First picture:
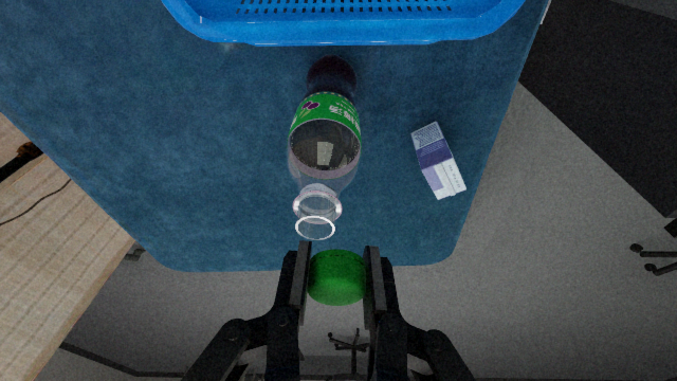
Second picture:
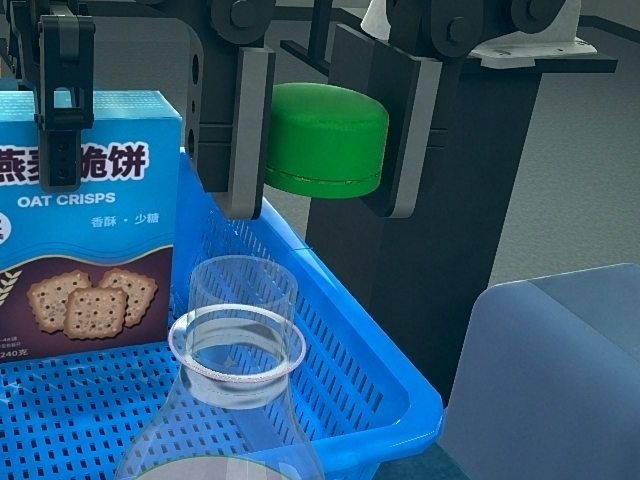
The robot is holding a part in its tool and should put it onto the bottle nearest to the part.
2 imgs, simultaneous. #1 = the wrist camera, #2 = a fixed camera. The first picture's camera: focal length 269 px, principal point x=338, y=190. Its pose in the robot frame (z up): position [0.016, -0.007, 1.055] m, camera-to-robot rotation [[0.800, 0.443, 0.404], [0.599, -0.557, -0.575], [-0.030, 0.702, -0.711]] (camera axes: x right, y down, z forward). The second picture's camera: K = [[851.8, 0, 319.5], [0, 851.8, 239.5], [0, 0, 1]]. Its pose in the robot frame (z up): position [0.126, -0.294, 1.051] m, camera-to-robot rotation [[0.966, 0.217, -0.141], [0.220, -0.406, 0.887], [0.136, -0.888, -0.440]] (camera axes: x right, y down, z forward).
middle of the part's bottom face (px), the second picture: x=313, y=172
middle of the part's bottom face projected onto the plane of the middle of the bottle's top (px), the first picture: x=338, y=227
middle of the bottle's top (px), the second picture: x=244, y=280
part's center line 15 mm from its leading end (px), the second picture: x=322, y=109
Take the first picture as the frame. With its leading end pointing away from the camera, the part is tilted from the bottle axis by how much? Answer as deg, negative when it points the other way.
1
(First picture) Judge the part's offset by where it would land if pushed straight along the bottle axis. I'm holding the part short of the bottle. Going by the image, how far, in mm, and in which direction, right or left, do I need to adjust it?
14.5 mm, left
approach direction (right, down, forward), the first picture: [0.03, -0.70, 0.71]
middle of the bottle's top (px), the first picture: x=315, y=228
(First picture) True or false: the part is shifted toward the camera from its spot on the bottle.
True
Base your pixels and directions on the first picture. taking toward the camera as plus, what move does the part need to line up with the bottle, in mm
-3.2 mm
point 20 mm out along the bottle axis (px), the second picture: x=253, y=202
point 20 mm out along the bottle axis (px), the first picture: x=311, y=256
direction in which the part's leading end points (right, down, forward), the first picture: [0.02, -0.69, 0.72]
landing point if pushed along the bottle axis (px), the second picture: x=299, y=270
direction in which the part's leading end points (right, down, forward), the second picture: [-0.14, 0.90, 0.42]
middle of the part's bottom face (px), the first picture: x=337, y=264
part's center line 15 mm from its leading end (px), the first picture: x=336, y=291
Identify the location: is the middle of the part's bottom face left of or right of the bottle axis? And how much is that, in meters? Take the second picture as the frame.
right, 0.0125 m
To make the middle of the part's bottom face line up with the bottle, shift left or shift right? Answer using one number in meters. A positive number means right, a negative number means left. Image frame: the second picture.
-0.0125
